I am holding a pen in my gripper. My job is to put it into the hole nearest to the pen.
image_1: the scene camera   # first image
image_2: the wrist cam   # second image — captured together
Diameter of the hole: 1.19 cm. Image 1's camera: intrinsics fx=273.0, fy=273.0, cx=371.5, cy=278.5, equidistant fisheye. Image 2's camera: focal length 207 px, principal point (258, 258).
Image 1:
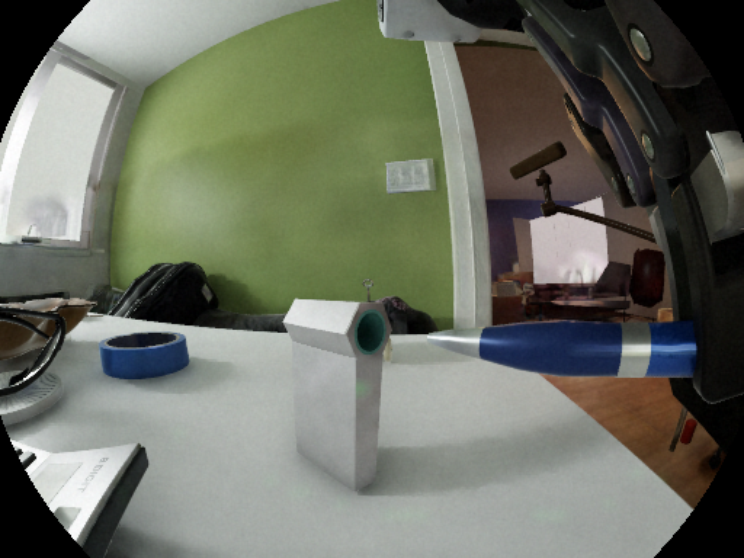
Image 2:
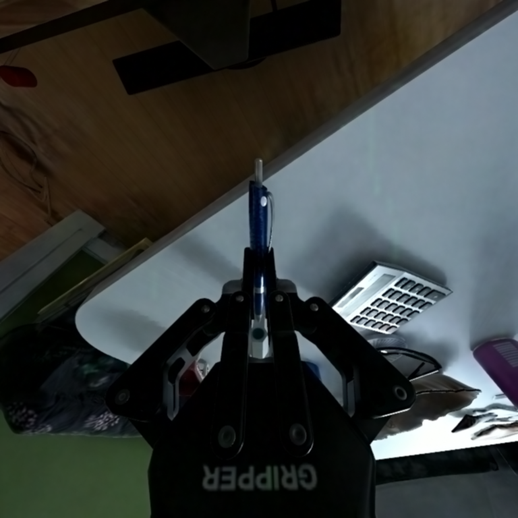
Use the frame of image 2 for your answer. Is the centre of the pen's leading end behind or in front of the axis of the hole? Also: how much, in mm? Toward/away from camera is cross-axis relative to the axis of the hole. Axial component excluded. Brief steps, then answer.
Image 2: leading end at (258, 321), hole at (258, 333)
Image 1: leading end at (429, 337), hole at (371, 332)
Let g be the gap along the axis, d the offset away from image 2's camera, and s the offset to the right in image 2
s ≈ 0.7 mm
In image 2 it looks 10.4 mm out along the axis: 0.53 g + 0.85 d = 10.4
In image 1 it looks 14.8 mm out along the axis: 0.74 g + 0.16 d - 0.66 s = 14.8
Solving: g = 20.8 mm, d = -0.7 mm
Final answer: In front, 0.7 mm

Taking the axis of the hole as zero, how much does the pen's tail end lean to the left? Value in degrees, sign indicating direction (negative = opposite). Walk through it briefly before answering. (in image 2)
Leading end at (258, 321)
50 mm back along its center line: (258, 284)
If it were straight, that would be at (258, 284)
The difference has a component of 0.5 px to the right
At about 1.27 px/mm, that's 0.5 / 1.27 = 0.4 mm
Its tail end leans asin(0.4 / 50) = 0° that way
Final answer: 0

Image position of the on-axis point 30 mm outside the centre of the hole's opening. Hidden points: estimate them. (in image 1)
(463, 343)

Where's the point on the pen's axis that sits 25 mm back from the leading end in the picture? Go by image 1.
(527, 346)

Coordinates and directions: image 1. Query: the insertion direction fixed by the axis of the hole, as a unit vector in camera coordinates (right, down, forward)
[-0.73, 0.03, 0.68]

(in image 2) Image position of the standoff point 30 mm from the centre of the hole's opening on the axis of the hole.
(257, 315)

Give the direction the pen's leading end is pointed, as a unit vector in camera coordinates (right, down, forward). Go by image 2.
[0.00, 0.78, 0.62]

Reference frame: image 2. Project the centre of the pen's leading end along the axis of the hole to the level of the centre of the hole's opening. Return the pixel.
(258, 334)

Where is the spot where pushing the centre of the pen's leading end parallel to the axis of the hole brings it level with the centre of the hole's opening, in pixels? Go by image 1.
(369, 330)

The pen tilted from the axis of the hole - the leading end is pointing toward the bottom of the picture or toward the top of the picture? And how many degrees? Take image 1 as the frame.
0°
